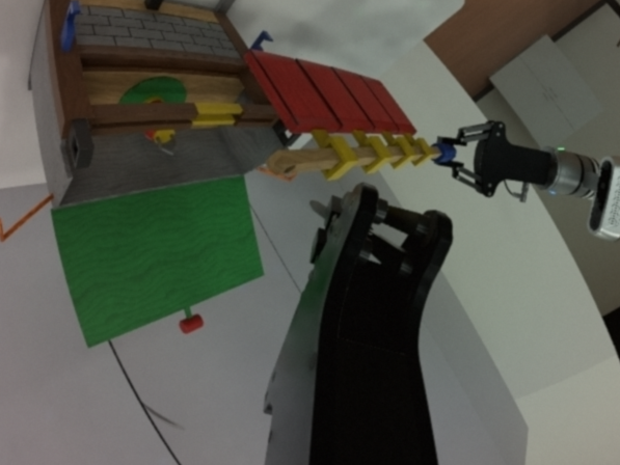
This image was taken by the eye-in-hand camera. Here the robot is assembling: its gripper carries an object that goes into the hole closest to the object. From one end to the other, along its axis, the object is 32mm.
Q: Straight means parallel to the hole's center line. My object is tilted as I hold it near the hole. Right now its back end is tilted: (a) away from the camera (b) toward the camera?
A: b
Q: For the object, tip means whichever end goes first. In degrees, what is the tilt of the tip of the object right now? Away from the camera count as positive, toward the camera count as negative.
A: +18°
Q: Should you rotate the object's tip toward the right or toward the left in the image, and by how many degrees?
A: Toward the right, 19°
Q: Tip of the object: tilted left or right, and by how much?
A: Left by 19°
